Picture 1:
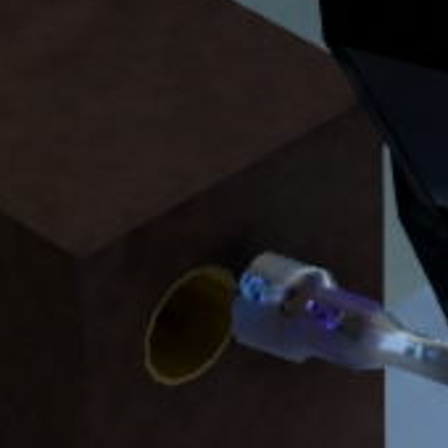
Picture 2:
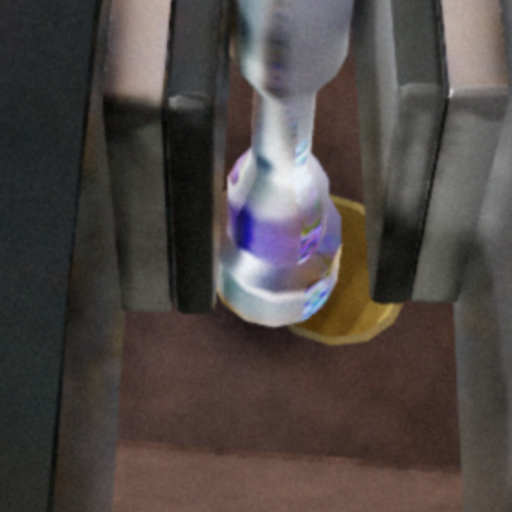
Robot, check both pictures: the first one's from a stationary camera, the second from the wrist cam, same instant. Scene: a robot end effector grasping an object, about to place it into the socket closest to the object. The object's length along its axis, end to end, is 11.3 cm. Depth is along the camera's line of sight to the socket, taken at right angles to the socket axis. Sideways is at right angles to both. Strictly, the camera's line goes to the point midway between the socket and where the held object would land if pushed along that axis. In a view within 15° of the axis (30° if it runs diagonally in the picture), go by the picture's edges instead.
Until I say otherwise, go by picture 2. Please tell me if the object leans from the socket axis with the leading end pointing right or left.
Right

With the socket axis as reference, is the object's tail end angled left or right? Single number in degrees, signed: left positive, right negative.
10

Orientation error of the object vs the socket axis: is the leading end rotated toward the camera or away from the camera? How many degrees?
Away, 8 degrees

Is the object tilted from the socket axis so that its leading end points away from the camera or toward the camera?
Away

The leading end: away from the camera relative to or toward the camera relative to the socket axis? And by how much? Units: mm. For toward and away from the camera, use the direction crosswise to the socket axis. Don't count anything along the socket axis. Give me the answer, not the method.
Toward, 5 mm

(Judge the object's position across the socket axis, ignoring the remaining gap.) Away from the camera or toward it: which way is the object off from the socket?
toward
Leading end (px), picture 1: (257, 298)
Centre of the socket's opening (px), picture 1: (192, 325)
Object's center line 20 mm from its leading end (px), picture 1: (414, 351)
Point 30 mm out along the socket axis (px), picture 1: (389, 444)
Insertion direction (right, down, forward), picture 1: [-0.71, -0.38, 0.59]
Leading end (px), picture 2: (273, 266)
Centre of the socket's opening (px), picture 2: (328, 266)
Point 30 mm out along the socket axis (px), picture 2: (441, 79)
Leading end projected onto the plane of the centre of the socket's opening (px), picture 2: (261, 288)
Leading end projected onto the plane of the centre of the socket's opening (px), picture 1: (231, 282)
